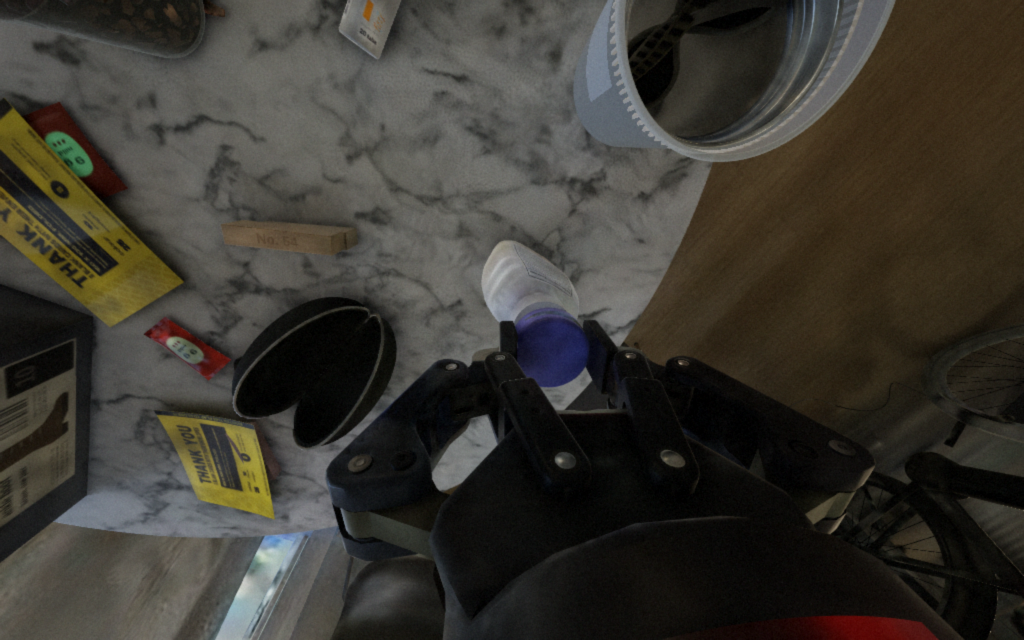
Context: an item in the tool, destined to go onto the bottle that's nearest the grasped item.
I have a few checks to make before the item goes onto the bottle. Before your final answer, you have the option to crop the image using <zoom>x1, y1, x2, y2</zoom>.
<zoom>470, 270, 590, 390</zoom>
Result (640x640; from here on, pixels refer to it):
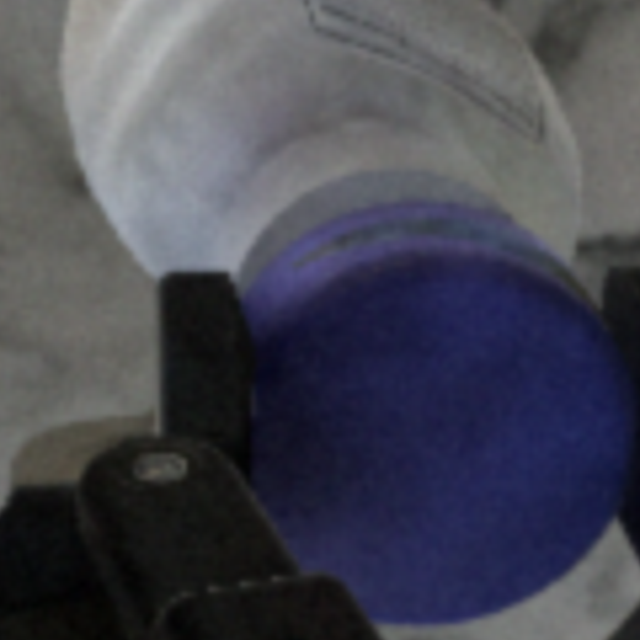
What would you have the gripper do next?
Move the item 1.6 mm away from the camera. Then slide it straight on.
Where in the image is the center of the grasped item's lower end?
[410, 383]
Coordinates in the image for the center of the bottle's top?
[388, 317]
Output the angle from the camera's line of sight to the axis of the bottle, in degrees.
28
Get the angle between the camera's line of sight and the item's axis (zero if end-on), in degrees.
29
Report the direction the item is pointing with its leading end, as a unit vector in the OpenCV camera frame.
[-0.06, -0.41, 0.91]
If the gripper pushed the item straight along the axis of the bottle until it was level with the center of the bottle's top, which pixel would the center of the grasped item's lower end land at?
[383, 305]
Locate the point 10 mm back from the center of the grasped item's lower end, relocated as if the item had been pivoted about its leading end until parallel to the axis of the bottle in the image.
[428, 433]
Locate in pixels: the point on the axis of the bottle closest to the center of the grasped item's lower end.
[416, 395]
